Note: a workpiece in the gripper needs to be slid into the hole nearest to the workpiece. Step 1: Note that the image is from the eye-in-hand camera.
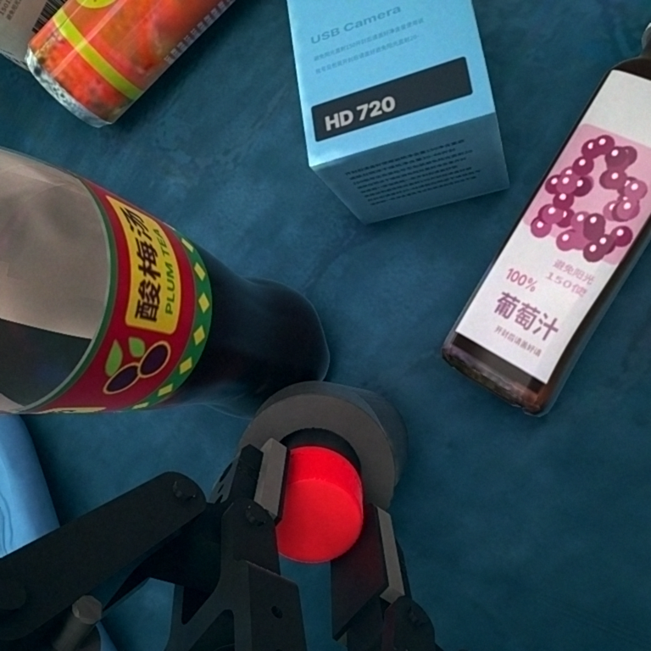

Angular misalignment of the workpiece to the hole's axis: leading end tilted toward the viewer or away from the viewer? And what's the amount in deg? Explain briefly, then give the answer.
If it were straight, the workpiece would be seen about 17° from end-on
It's seen about 33° from end-on
Its tail end leans 33 - 17 = 16° away from the viewer, so its leading end points toward the viewer
Final answer: Toward, 16°
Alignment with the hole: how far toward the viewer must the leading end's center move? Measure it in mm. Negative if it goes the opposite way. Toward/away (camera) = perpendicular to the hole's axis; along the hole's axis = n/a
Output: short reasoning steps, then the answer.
Leading end at (312, 490), hole at (314, 475)
Gap along the axis ≈ 10.9 mm
Pushed straight in, it lands at (312, 480)
Its miss has a component of 5.1 px away from the viewer
Scale that way ≈ 2.98 px/mm
Offset = 5.1 / 2.98 = 1.7 mm
Final answer: 1.7
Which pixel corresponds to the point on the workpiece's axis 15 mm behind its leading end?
(310, 519)
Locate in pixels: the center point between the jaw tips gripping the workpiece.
(310, 509)
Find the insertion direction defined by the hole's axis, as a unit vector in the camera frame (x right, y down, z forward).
[-0.01, -0.04, 1.00]
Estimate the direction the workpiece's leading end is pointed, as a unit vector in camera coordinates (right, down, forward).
[0.02, -0.31, 0.95]
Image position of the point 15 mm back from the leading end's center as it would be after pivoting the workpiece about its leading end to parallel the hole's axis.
(311, 505)
